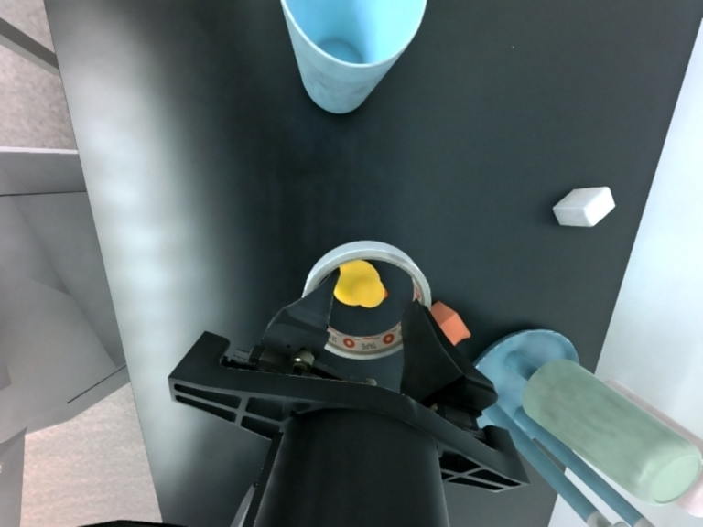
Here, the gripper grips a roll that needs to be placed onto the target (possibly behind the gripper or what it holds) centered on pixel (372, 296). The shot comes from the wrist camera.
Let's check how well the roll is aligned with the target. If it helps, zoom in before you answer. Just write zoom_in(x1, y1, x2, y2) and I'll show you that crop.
zoom_in(270, 180, 450, 360)
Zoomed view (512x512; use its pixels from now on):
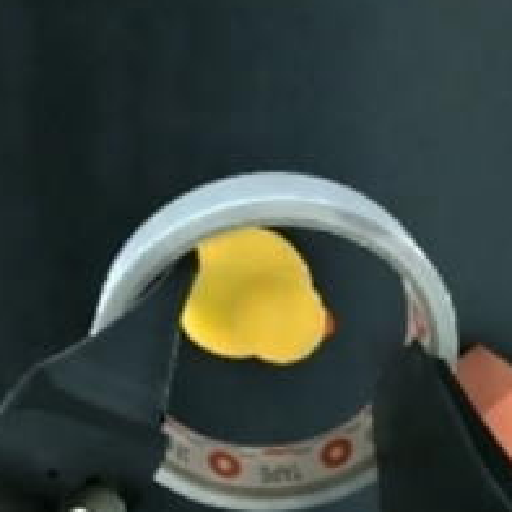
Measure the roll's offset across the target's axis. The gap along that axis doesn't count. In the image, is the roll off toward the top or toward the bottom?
Top
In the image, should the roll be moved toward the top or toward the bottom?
Bottom
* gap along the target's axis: 17 mm
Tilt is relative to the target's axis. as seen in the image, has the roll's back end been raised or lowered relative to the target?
it's been lowered.
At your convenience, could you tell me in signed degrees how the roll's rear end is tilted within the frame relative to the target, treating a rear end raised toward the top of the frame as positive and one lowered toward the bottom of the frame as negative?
-11°
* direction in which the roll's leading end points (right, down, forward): [-0.04, -0.40, 0.92]
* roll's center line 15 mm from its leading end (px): (274, 366)
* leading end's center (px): (268, 333)
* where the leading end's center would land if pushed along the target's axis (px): (254, 312)
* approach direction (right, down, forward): [-0.18, -0.22, 0.96]
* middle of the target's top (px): (292, 332)
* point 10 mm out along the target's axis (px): (301, 344)
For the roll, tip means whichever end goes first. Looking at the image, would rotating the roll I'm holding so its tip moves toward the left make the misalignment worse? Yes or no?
No
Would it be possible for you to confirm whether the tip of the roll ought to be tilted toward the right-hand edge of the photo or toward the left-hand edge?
It ought to be tilted toward the left-hand edge.
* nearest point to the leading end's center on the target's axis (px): (309, 354)
